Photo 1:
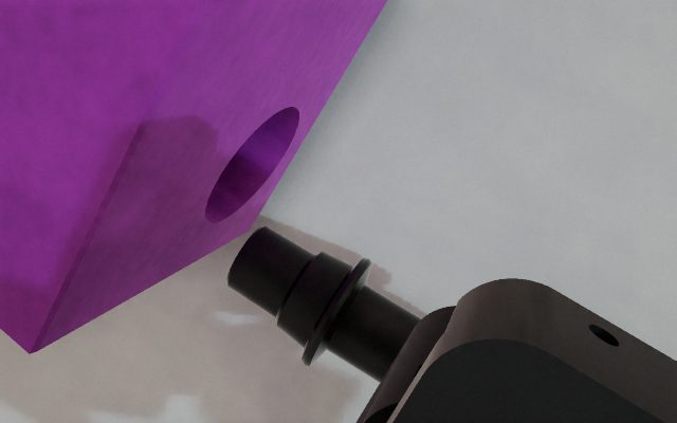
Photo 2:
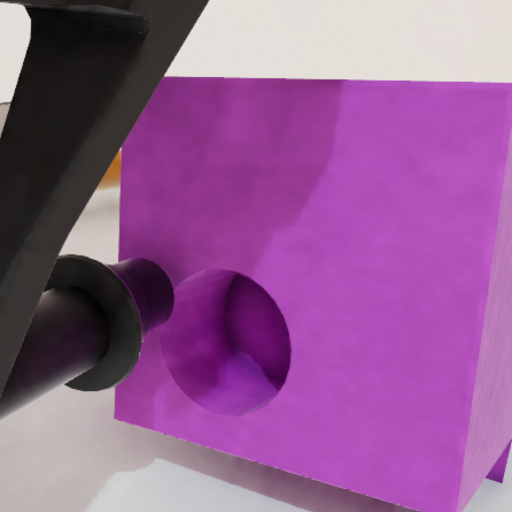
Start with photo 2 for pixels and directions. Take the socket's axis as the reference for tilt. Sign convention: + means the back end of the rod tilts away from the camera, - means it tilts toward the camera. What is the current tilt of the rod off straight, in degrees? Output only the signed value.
-3
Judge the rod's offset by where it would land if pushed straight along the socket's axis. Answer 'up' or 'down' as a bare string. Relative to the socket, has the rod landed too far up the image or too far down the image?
up
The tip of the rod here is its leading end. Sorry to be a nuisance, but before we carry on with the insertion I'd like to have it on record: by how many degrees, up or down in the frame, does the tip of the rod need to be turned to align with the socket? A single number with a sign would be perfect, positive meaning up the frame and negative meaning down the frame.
-6°
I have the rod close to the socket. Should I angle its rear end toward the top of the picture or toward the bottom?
Top
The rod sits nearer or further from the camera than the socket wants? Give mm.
Further, 6.4 mm.
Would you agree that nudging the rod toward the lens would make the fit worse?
No
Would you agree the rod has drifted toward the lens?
No
